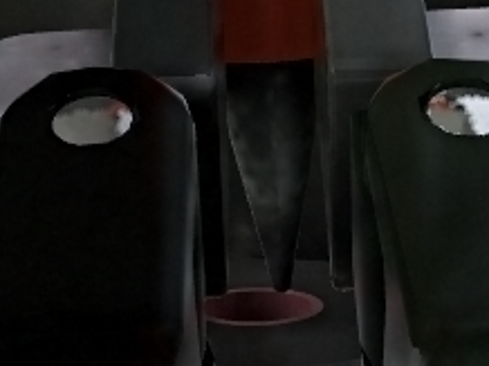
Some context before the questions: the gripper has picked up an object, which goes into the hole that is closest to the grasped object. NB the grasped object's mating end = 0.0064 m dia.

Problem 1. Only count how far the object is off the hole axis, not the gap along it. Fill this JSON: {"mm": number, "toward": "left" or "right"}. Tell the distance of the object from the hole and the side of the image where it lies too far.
{"mm": 2.6, "toward": "right"}
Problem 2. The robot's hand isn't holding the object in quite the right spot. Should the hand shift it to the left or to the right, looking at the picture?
It should shift it to the left.
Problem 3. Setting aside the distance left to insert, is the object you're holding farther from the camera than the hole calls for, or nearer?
Nearer
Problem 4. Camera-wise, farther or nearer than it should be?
Nearer
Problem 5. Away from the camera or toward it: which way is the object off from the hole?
toward
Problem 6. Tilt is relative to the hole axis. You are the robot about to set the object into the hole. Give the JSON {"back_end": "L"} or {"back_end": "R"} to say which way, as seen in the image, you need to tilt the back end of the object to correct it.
{"back_end": "R"}
